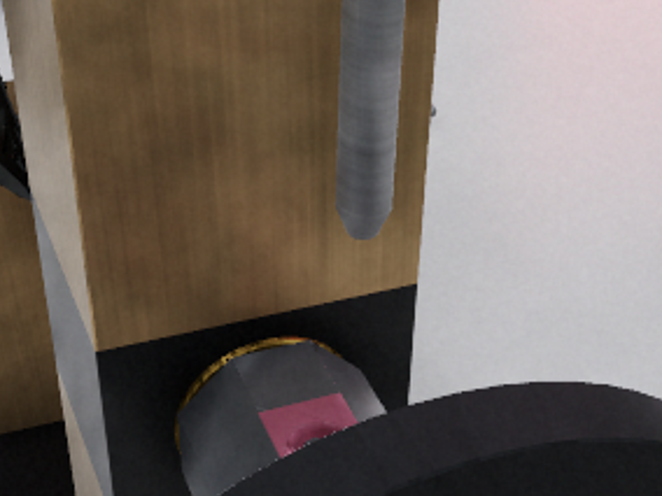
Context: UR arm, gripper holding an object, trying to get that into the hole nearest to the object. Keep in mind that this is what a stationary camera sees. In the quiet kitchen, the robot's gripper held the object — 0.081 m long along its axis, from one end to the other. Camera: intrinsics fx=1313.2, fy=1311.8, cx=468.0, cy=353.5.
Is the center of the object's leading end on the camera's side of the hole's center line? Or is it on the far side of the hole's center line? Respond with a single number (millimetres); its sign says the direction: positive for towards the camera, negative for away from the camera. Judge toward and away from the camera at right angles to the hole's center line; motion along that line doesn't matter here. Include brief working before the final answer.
Lower end at (362, 232), hole at (322, 444)
Gap along the axis ≈ 31.1 mm
Pushed straight in, it lands at (353, 441)
Its miss has a component of 4.0 px away from the camera
Scale that way ≈ 5.65 px/mm
Offset = 4.0 / 5.65 = 0.7 mm
Answer: -0.7
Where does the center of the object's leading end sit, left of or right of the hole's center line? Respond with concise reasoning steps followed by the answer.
Lower end at (362, 232), hole at (322, 444)
Gap along the axis ≈ 31.1 mm
Pushed straight in, it lands at (353, 441)
Its miss has a component of 31.0 px right
Scale that way ≈ 8.2 px/mm
Offset = 31.0 / 8.2 = 3.8 mm
Answer: right
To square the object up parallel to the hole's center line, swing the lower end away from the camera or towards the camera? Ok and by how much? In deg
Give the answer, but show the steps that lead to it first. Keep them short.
If it were straight, the object would be seen about 55° from end-on
It's seen about 55° from end-on
Its rear end leans 55 - 55 = 0°
Answer: 0°
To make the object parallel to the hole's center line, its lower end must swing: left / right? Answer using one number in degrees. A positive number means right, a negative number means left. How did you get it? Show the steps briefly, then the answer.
Lower end at (362, 232)
20 mm back along its center line: (370, 65)
If it were straight, that would be at (369, 64)
The difference has a component of 1.1 px right
At about 10.23 px/mm, that's 1.1 / 10.23 = 0.1 mm
Its rear end leans asin(0.1 / 20) = 0° that way
Answer: 0
